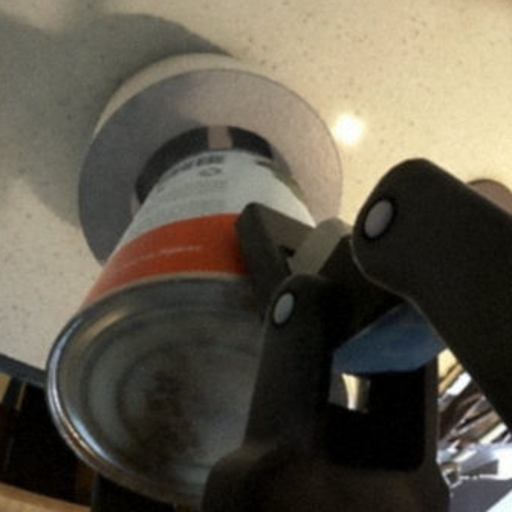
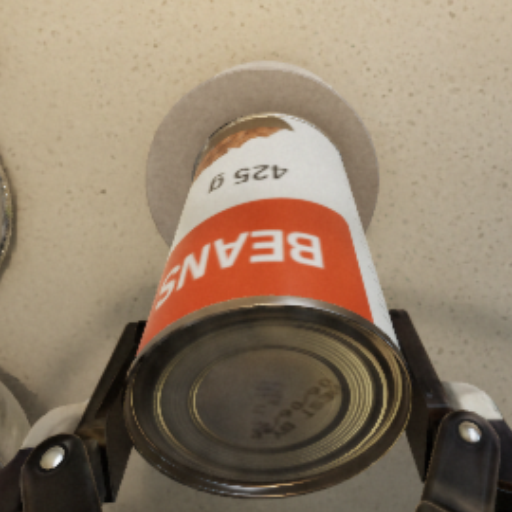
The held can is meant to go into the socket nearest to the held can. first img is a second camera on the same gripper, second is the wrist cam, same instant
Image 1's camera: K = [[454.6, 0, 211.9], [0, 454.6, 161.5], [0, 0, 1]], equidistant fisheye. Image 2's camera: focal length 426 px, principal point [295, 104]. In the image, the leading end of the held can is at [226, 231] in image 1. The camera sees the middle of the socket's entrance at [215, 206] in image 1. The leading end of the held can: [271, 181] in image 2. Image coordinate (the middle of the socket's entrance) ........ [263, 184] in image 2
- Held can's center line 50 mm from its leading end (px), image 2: [270, 249]
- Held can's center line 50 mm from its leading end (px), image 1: [220, 288]
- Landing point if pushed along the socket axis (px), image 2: [271, 173]
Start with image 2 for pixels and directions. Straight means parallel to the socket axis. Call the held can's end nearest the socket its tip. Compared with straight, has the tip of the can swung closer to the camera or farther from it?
closer
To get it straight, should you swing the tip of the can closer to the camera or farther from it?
farther
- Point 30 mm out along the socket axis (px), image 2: [260, 205]
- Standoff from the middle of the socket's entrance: 12.5 mm
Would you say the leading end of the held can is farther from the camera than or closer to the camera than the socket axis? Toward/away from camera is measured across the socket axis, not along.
Closer
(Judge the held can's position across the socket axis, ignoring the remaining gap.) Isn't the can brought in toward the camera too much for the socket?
Yes
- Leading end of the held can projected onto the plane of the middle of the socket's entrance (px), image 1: [221, 219]
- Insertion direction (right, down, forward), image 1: [-0.14, -0.33, 0.93]
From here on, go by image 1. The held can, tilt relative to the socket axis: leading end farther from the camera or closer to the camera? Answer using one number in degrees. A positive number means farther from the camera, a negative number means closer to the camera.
+9
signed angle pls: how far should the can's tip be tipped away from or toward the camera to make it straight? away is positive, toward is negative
-9°
